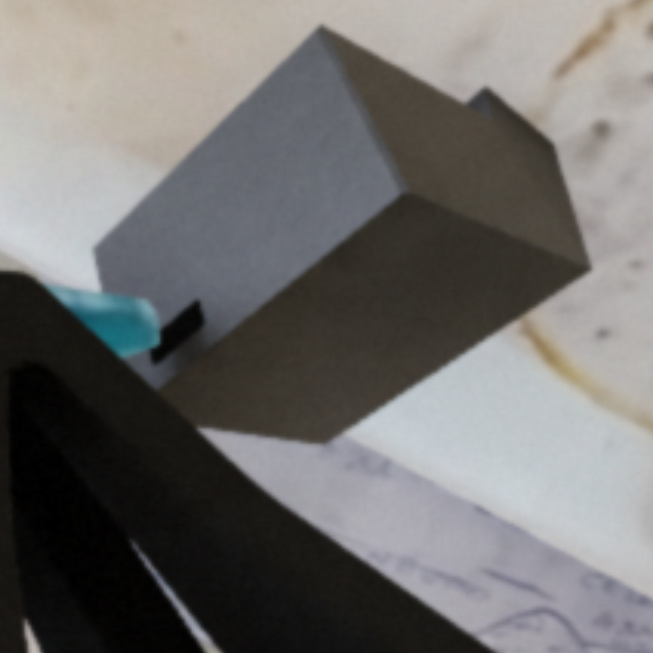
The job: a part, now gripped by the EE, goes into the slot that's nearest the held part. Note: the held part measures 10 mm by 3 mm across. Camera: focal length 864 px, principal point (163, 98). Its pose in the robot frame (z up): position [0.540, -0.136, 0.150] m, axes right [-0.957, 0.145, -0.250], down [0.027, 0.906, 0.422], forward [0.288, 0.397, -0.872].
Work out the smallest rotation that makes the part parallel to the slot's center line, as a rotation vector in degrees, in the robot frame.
[5, 3, -2]
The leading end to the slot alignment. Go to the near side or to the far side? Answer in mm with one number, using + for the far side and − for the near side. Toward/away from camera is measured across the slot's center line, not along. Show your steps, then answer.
Leading end at (157, 332), slot at (175, 333)
Gap along the axis ≈ 3.0 mm
Pushed straight in, it lands at (175, 336)
Its miss has a component of 0.8 px to the near side
Scale that way ≈ 4.92 px/mm
Offset = 0.8 / 4.92 = 0.2 mm
So: 0.2
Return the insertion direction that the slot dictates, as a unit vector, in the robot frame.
[-0.56, 0.62, -0.55]
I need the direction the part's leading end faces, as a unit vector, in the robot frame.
[-0.55, 0.55, -0.63]
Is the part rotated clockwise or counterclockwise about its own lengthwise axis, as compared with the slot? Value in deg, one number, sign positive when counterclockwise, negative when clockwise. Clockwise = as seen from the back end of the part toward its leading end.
21
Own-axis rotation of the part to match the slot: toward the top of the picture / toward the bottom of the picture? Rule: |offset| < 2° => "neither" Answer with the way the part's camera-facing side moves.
down
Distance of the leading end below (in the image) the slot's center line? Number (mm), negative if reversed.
0.4
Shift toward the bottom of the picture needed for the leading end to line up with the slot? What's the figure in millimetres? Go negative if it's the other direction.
-0.4
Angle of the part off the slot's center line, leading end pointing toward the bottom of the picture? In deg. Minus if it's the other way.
-6
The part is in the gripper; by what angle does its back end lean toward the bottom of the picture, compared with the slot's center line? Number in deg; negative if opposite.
6
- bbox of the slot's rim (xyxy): [147, 297, 205, 367]
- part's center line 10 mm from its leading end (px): (93, 327)
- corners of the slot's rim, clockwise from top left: (147, 341), (198, 297), (205, 324), (153, 367)
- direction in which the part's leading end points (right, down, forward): [0.77, 0.22, 0.60]
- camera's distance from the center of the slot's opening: 11.6 cm
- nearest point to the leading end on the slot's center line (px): (157, 329)
